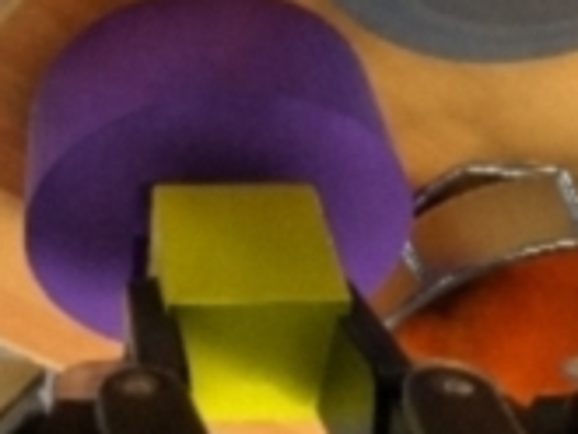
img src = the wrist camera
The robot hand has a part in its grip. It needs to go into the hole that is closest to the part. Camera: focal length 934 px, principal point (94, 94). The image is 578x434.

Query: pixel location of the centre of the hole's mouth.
(217, 243)
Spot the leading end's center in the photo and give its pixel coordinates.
(226, 243)
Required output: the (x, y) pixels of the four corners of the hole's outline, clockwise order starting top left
(138, 181), (314, 183), (286, 297), (129, 296)
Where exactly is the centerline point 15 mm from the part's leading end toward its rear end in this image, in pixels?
(238, 303)
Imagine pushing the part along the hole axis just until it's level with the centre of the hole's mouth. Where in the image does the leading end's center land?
(222, 220)
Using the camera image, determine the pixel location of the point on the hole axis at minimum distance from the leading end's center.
(220, 266)
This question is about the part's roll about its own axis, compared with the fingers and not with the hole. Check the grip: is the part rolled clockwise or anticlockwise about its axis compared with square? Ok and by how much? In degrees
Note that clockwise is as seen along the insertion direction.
0.1° anticlockwise
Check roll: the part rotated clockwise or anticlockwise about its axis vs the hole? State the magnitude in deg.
0.6° anticlockwise
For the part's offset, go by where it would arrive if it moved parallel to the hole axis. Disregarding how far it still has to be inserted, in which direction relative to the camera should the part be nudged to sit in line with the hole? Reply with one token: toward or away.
away
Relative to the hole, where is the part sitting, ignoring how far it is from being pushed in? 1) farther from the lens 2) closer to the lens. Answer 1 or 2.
2
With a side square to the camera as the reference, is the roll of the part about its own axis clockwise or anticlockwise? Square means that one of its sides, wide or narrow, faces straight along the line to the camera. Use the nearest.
Clockwise
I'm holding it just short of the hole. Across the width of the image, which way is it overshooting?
To the right.
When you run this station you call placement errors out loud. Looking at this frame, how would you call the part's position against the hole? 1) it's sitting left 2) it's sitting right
2
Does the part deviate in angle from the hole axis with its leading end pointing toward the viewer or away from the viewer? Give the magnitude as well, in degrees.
4.5° away
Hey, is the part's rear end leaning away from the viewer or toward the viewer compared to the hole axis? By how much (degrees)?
4.5° toward
